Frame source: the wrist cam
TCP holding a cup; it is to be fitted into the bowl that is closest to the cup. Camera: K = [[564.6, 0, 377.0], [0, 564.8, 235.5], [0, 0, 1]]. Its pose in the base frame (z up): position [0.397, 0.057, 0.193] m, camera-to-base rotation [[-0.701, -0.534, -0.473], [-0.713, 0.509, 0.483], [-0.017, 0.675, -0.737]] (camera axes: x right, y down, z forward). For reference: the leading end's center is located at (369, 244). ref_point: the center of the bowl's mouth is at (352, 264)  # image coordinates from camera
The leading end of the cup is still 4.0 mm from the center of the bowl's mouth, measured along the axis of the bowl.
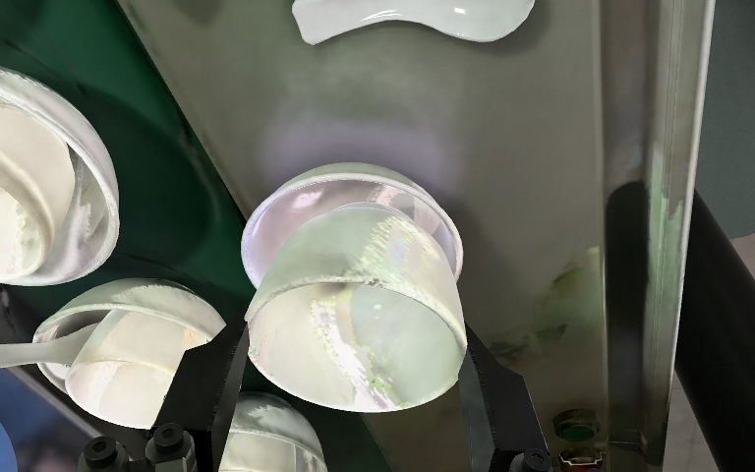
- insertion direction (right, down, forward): [0.02, -0.68, 0.74]

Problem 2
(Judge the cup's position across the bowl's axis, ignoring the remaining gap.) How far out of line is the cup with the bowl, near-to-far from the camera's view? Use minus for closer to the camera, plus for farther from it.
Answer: -15 mm

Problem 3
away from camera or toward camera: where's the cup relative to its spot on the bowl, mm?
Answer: toward camera, 15 mm

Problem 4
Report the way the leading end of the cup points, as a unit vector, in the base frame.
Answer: [-0.04, -0.06, -1.00]

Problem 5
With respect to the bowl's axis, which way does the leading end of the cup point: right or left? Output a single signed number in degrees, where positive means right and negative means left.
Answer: 4

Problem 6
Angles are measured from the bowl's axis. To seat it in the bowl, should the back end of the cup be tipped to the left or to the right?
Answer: right
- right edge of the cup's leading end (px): (425, 250)
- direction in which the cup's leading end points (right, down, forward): [0.09, -0.68, 0.73]

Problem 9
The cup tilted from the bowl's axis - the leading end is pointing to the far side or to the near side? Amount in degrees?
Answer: near side, 1°

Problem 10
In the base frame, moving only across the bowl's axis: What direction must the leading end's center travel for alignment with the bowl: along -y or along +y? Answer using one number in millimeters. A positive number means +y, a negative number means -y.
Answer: 16
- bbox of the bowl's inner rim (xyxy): [246, 180, 456, 328]

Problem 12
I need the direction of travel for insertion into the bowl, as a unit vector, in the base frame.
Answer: [0.00, 0.00, -1.00]
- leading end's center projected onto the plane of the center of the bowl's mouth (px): (369, 236)
